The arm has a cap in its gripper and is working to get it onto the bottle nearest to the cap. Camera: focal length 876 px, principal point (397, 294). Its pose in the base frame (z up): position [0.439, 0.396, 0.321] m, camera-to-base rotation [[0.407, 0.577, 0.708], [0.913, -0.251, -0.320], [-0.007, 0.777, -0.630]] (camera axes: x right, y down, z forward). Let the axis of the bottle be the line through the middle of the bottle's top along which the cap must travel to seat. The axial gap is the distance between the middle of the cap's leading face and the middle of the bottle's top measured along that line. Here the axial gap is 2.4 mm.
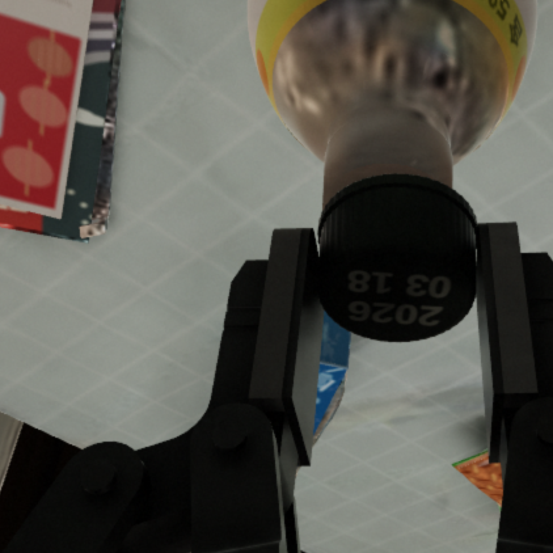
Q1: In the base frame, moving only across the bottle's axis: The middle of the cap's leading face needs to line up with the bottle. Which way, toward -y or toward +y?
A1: -y
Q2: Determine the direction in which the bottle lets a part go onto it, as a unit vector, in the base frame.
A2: [0.00, 0.00, -1.00]
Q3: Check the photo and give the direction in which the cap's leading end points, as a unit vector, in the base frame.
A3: [0.00, 0.01, -1.00]
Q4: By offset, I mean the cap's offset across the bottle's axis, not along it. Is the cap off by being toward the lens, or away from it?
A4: Away from the lens, 3 mm.
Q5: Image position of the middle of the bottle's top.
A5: (387, 211)
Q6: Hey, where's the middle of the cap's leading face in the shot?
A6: (398, 230)
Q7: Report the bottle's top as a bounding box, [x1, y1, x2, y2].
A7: [322, 163, 452, 255]
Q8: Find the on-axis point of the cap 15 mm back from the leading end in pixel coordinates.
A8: (397, 291)
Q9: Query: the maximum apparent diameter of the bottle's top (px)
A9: 131 px
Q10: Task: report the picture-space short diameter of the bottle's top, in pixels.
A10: 92 px
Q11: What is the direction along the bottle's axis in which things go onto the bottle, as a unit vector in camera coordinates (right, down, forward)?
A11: [0.01, -0.78, 0.63]
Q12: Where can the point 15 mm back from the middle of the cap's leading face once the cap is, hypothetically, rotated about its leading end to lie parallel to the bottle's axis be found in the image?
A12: (397, 291)
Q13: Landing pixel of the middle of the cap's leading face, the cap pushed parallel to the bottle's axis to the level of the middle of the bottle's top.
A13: (398, 221)
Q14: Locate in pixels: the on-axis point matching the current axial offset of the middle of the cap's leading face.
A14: (387, 220)
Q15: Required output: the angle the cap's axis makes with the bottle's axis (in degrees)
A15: 0°
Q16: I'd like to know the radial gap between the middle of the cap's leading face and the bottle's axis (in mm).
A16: 3 mm
